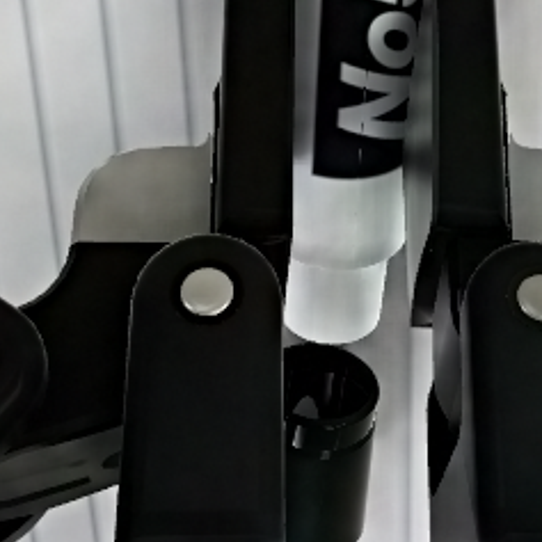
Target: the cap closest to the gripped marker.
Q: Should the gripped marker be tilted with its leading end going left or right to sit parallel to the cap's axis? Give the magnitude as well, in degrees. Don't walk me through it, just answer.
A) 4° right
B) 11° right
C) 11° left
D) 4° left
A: D

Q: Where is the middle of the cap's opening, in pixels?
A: (318, 382)

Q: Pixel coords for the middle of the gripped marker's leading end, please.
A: (330, 311)

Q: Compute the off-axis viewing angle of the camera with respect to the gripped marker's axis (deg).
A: 51°

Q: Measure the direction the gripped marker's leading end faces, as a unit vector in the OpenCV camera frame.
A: [-0.05, 0.89, 0.45]

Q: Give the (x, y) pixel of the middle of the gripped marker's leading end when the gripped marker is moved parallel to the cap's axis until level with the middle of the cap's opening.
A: (319, 380)

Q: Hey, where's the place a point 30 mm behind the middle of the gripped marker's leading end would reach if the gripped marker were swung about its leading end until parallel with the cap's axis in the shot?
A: (364, 97)
